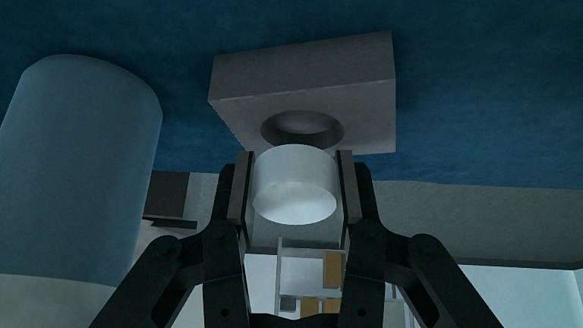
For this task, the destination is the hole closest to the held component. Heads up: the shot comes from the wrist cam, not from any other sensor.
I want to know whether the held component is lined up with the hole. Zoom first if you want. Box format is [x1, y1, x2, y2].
[200, 70, 380, 250]
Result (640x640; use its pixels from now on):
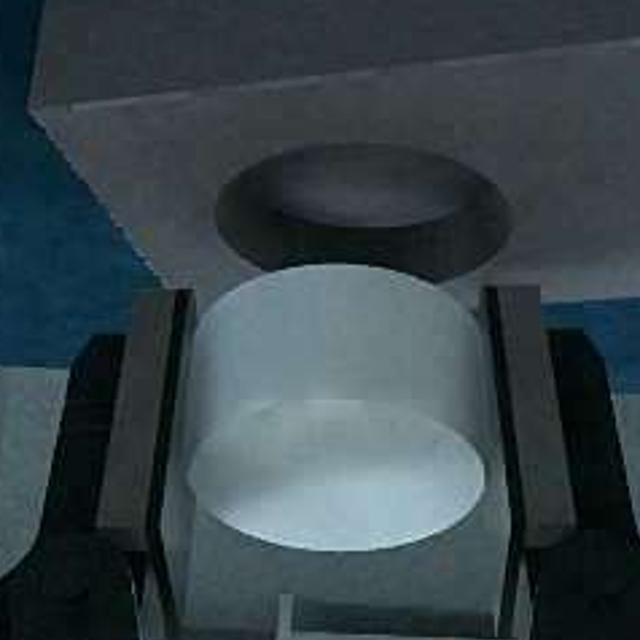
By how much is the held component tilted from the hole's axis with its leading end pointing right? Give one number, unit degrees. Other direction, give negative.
-1
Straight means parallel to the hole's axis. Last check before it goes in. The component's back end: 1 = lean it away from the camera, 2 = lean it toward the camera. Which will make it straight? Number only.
1
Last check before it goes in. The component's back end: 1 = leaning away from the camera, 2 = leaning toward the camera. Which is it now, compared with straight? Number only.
2
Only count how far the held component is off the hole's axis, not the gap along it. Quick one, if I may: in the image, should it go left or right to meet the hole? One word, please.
right
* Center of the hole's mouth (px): (362, 224)
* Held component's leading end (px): (338, 357)
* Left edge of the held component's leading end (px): (192, 354)
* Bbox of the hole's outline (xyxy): [213, 142, 513, 291]
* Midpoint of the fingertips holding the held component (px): (336, 370)
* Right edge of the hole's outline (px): (512, 229)
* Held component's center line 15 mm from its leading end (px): (336, 462)
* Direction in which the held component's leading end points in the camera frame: [0.02, -0.80, 0.60]
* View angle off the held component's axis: 54°
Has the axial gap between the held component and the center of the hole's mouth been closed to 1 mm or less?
No
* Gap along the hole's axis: 19.1 mm
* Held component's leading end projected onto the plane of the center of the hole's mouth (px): (344, 221)
